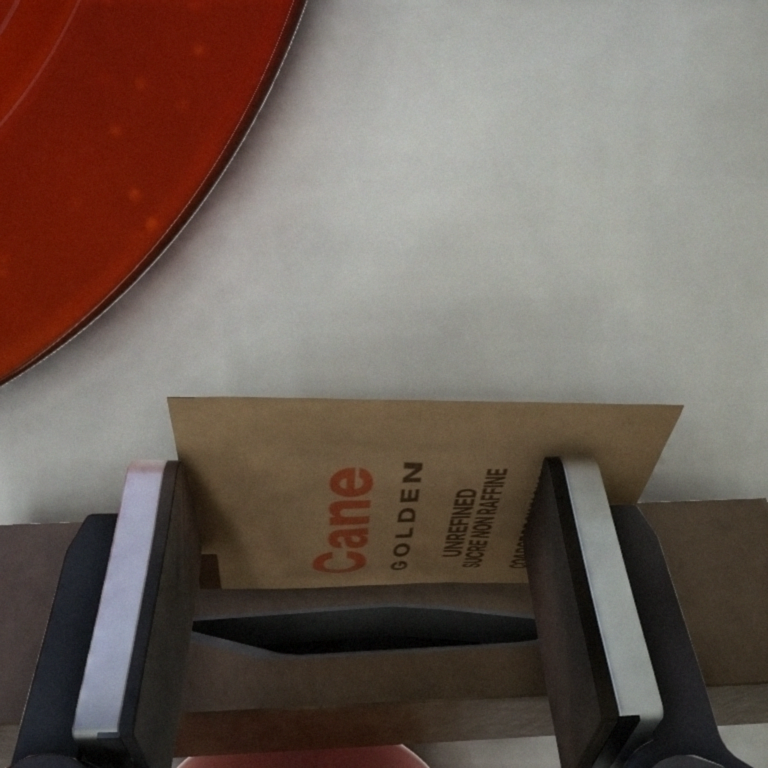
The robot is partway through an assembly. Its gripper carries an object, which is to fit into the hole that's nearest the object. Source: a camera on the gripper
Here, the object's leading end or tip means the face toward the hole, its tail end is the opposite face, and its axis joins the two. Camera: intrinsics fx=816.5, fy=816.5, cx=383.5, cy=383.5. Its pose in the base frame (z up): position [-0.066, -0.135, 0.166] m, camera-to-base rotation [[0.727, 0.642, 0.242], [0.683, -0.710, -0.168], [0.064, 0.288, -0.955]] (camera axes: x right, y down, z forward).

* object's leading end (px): [404, 584]
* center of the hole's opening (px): [396, 627]
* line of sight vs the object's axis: 31.6 deg
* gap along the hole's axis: 0.011 m
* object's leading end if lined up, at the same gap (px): [400, 596]
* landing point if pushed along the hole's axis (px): [400, 615]
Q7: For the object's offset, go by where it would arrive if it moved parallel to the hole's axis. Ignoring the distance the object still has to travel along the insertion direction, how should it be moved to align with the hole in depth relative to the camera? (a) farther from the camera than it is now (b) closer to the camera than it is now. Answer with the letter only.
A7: b
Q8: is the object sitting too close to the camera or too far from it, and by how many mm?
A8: too far from the camera, 2 mm
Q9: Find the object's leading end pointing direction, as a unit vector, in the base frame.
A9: [0.58, -0.66, -0.47]
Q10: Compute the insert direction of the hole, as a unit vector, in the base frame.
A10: [0.58, -0.64, -0.51]
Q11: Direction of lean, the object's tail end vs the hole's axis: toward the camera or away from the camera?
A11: away
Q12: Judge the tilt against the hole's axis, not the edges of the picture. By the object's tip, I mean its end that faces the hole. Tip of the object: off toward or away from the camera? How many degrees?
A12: Toward, 2.4°
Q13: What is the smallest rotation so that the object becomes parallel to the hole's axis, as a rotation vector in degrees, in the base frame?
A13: [2, 1, 1]
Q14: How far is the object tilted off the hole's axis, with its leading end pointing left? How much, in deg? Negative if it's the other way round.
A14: 0.7
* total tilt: 2.5 deg
